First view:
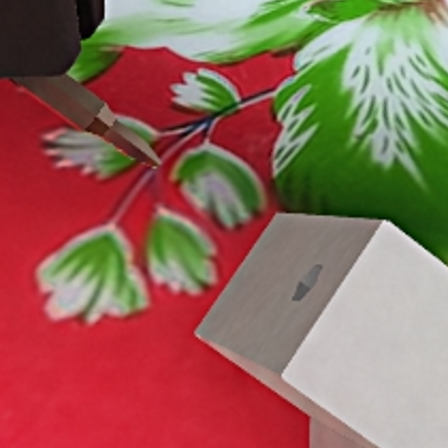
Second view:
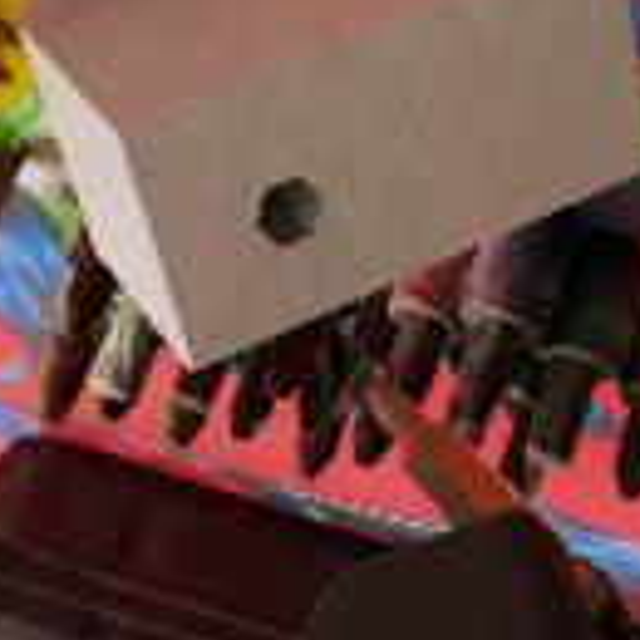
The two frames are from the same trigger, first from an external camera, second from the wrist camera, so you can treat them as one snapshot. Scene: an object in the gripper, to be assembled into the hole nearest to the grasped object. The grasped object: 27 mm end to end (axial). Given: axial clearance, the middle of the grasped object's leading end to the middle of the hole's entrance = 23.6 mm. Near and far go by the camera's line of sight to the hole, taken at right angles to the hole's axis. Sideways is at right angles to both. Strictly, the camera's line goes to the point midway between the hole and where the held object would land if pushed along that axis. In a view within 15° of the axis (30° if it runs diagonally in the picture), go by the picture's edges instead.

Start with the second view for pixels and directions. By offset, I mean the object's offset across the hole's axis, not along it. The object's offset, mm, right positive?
-4.2 mm
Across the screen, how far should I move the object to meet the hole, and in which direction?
4.2 mm to the right
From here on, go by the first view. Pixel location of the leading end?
(159, 165)
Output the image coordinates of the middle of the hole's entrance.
(307, 282)
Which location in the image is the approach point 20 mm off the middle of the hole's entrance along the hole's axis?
(175, 185)
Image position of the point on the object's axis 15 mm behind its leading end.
(48, 84)
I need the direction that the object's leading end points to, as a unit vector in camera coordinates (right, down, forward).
[0.76, 0.59, 0.26]
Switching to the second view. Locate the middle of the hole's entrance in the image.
(289, 212)
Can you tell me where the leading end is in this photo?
(373, 387)
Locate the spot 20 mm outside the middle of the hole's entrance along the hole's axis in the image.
(409, 333)
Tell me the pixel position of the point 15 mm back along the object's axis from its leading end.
(479, 502)
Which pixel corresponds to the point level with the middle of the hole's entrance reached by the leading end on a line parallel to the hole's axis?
(235, 237)
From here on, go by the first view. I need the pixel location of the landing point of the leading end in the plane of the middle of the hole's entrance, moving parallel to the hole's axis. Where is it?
(320, 284)
